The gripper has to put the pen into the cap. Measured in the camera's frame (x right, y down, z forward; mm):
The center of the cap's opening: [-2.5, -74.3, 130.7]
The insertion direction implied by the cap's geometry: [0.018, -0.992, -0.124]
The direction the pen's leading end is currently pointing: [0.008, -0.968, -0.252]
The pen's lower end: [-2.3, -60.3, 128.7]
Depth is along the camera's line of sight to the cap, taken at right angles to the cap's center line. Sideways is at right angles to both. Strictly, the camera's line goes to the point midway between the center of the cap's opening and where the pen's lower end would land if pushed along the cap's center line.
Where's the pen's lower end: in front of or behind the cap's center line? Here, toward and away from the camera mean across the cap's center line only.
in front

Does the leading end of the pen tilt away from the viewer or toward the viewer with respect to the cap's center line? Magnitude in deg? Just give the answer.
toward, 7°

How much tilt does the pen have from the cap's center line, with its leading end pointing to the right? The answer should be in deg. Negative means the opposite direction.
-1

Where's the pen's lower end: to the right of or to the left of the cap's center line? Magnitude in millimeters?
right, 0.3 mm
